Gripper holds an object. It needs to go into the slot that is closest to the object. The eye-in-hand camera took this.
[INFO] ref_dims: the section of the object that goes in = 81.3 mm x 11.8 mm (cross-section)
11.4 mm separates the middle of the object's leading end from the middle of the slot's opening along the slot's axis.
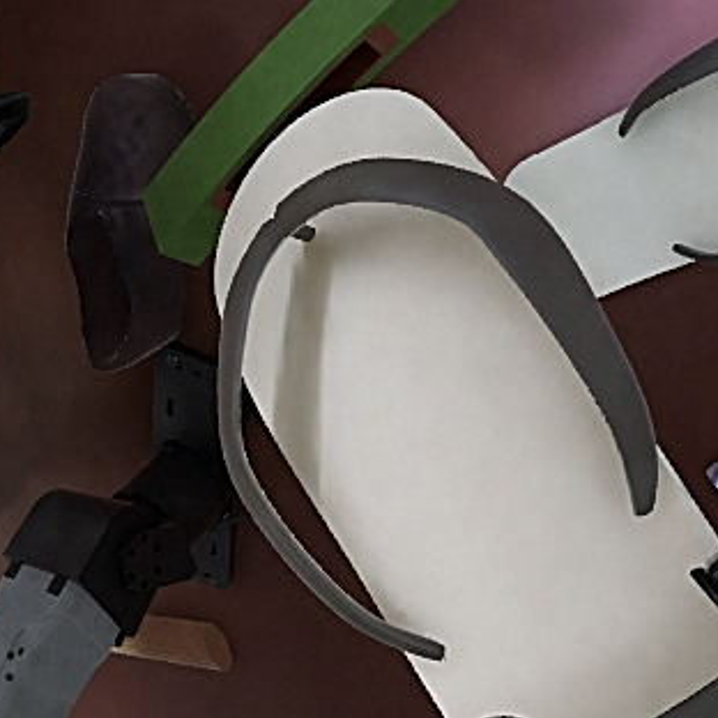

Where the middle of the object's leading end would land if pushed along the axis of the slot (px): (276, 129)
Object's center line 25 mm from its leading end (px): (305, 180)
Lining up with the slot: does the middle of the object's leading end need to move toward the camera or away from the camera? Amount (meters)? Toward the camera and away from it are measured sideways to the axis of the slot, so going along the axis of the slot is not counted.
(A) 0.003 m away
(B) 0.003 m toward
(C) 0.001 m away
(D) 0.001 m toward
A
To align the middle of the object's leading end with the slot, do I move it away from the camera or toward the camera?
Away
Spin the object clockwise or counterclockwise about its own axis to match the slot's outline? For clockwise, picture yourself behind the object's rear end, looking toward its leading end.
Counterclockwise
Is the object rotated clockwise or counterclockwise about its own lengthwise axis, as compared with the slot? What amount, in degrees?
4 degrees clockwise
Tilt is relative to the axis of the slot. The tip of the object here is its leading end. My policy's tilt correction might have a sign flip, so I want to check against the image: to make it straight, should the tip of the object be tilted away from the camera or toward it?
The tip should be tilted toward the camera.
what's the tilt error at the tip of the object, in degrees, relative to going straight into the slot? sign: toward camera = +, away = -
-5°
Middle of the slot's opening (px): (299, 121)
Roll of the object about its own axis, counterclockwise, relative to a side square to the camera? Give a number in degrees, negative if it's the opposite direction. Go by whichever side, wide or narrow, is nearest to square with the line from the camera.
19
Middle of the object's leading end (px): (285, 145)
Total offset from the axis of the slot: 0.010 m
